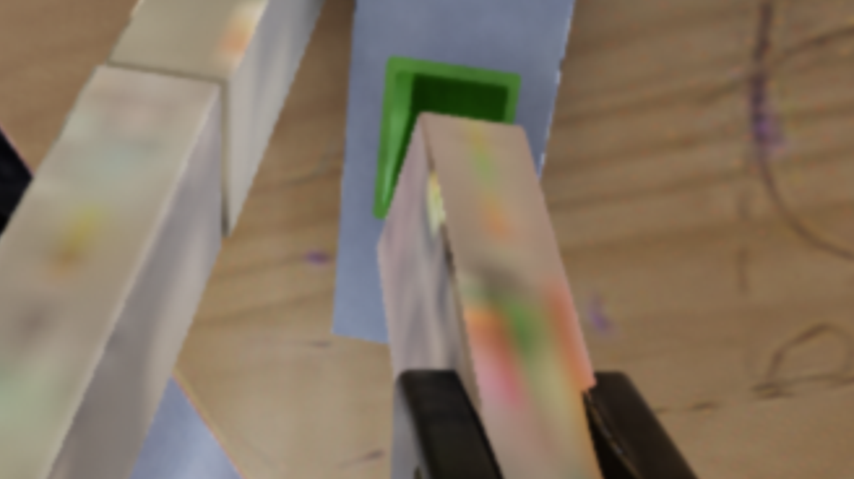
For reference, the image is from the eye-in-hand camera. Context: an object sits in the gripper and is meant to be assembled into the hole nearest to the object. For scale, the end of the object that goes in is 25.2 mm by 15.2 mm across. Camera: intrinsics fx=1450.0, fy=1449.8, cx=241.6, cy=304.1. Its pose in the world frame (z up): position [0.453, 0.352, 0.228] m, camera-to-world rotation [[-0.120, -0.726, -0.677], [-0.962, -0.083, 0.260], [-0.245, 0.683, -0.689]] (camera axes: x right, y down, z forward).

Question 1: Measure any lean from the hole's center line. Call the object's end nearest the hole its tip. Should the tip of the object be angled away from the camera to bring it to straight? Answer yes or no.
no

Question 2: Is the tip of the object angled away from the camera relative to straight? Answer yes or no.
yes

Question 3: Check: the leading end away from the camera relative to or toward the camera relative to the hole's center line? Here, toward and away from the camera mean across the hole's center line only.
toward

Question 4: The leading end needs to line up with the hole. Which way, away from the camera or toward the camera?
away

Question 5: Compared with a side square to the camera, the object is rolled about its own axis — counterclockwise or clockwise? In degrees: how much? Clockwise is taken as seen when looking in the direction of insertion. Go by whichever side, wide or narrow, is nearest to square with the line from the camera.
24° clockwise

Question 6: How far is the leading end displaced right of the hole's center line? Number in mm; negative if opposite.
2.0

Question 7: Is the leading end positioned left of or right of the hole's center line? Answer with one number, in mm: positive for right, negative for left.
2.0

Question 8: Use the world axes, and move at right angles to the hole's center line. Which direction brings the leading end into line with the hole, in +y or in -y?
+y

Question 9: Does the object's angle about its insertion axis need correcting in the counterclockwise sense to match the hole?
Yes.

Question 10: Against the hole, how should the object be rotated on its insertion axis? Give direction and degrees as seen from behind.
Anticlockwise 10°

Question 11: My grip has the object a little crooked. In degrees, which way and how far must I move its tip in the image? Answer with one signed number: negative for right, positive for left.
-14°

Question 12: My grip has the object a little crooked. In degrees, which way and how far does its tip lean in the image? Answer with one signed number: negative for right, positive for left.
14°

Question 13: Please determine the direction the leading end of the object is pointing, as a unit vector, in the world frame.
[-0.03, 0.25, -0.97]

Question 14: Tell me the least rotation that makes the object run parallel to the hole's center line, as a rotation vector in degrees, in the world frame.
[-15, -1, 0]

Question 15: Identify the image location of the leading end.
[447, 188]

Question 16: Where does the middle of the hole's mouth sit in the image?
[442, 150]

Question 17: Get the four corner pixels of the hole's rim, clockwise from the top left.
[396, 69], [509, 86], [486, 225], [382, 207]

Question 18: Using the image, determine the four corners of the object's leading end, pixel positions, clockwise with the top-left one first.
[419, 108], [524, 124], [473, 262], [375, 248]

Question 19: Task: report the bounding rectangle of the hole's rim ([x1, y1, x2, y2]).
[382, 69, 509, 225]

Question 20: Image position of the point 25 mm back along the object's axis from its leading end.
[468, 305]

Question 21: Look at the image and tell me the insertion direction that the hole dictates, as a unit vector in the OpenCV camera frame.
[0.24, -0.68, 0.69]

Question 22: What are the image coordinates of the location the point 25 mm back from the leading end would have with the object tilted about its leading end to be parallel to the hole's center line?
[419, 308]

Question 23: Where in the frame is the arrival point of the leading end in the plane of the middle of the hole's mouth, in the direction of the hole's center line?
[458, 140]
